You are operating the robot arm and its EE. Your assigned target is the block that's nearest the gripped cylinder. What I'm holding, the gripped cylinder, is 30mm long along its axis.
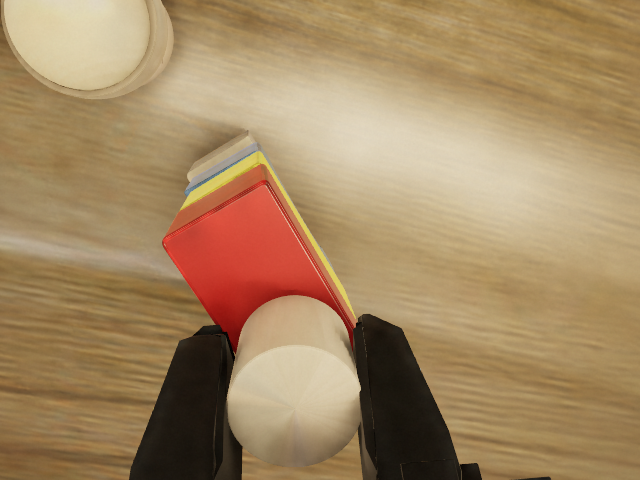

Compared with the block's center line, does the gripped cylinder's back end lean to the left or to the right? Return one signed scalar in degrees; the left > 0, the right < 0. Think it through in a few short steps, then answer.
Leading end at [294, 346]
30 mm back along its center line: [295, 408]
If it were straight, that would be at [303, 410]
The difference has a component of 8.1 px to the left
At about 4.76 px/mm, that's 8.1 / 4.76 = 1.7 mm
Its back end leans asin(1.7 / 30) = 3° that way, so its leading end points to the right
=> 3
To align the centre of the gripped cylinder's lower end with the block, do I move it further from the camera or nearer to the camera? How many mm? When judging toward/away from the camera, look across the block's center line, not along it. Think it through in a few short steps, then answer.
Leading end at [294, 346], block at [275, 310]
Gap along the axis ≈ 1.3 mm
Pushed straight on, it lands at [294, 344]
Its miss has a component of 36.5 px further from the camera
Scale that way ≈ 3.53 px/mm
Offset = 36.5 / 3.53 = 10.3 mm
=> 10.3 mm nearer
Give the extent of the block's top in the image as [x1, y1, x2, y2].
[156, 178, 380, 426]
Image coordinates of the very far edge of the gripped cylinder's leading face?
[300, 396]
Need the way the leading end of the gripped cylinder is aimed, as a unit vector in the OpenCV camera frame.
[-0.05, -0.25, 0.97]
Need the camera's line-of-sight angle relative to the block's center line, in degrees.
23
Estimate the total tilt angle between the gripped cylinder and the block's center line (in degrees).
4
